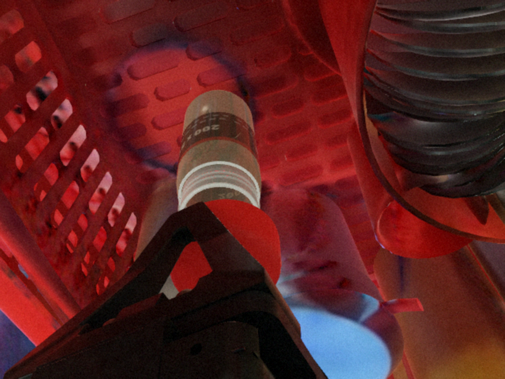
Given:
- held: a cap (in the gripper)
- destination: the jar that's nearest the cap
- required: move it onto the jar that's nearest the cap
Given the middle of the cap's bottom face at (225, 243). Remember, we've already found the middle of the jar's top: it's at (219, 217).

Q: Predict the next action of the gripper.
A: Shift the cap 2.3 mm left. Then push it straight on.
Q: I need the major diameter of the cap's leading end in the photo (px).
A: 108 px
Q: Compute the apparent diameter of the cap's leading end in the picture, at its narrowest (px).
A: 84 px
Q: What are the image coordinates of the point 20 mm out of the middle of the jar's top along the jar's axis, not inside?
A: (219, 248)
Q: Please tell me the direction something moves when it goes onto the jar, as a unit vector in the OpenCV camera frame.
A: [-0.06, -0.55, 0.84]
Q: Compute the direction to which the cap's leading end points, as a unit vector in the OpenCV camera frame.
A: [-0.04, -0.55, 0.84]
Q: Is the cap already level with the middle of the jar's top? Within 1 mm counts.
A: No
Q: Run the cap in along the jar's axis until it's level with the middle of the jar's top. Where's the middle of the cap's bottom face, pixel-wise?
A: (225, 217)
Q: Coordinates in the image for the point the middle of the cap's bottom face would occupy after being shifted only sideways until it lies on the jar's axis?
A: (219, 243)
